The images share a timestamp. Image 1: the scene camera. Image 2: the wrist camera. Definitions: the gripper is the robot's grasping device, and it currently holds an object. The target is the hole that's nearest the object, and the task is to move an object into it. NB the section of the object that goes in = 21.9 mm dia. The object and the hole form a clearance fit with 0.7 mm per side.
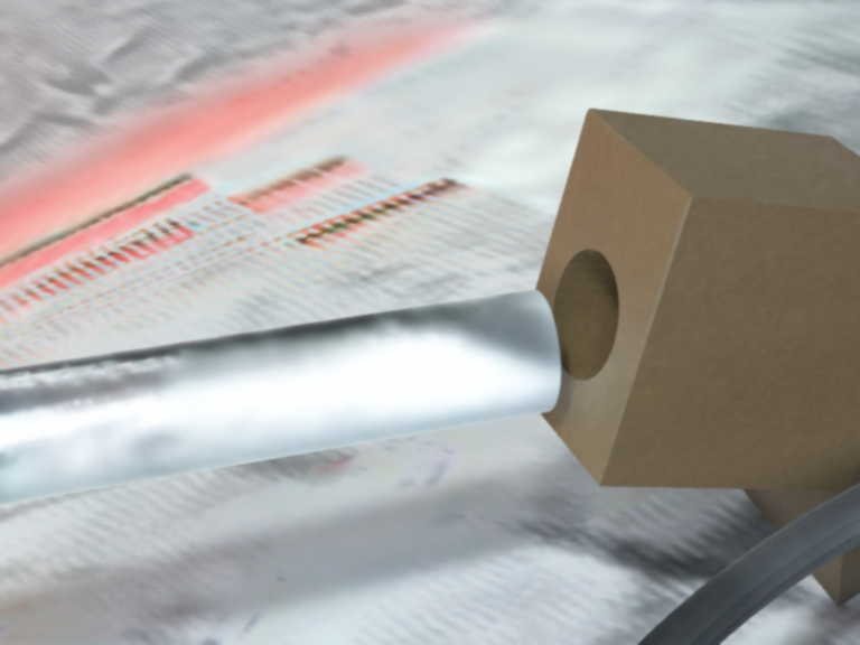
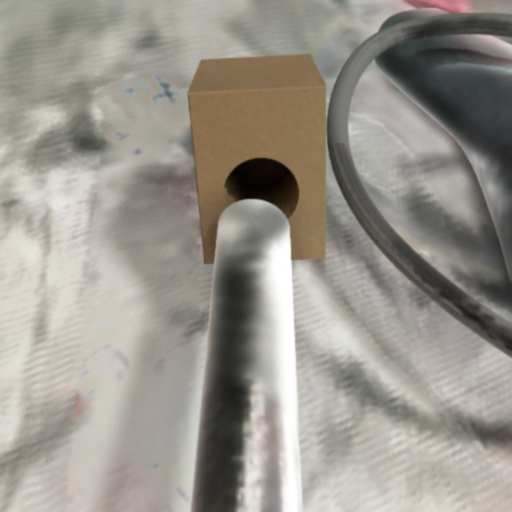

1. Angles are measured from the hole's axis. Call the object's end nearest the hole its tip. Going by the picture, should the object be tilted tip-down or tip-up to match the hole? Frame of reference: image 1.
tip-down
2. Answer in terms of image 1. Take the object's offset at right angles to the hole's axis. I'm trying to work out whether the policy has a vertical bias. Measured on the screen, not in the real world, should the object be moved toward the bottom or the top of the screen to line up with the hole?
Top
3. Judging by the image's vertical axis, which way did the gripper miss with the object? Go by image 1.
Down
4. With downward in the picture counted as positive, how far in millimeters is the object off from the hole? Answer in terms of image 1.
+6.5 mm
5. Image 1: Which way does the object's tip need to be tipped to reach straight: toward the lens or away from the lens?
Away from the lens, by 8°.
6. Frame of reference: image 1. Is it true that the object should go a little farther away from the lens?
No
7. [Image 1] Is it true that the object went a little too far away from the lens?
Yes
